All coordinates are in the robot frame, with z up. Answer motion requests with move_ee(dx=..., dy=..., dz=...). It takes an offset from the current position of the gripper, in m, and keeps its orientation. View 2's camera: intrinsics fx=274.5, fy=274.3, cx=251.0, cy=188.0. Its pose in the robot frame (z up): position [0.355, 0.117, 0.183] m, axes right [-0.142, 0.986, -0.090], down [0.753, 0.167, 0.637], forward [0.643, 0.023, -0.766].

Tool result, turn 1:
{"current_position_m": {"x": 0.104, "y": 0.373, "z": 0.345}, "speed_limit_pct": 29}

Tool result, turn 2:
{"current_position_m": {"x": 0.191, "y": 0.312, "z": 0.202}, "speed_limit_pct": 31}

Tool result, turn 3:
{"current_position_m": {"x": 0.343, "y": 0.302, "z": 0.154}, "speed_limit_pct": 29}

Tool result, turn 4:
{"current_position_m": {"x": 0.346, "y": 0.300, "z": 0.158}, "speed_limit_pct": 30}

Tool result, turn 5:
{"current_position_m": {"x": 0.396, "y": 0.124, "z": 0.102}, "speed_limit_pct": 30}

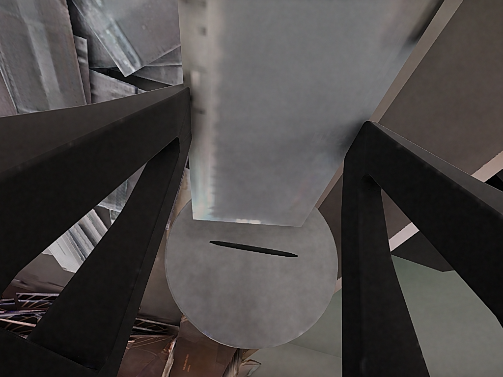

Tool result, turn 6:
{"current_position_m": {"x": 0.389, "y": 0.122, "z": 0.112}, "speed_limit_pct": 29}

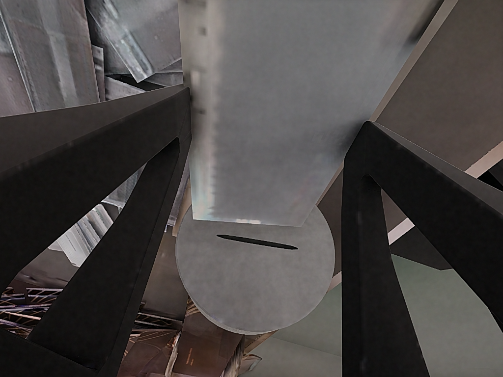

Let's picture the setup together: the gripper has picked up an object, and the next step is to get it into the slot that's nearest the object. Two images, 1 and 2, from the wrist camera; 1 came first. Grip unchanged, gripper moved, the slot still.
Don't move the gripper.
move_ee(dx=0.000, dy=0.000, dz=0.000)
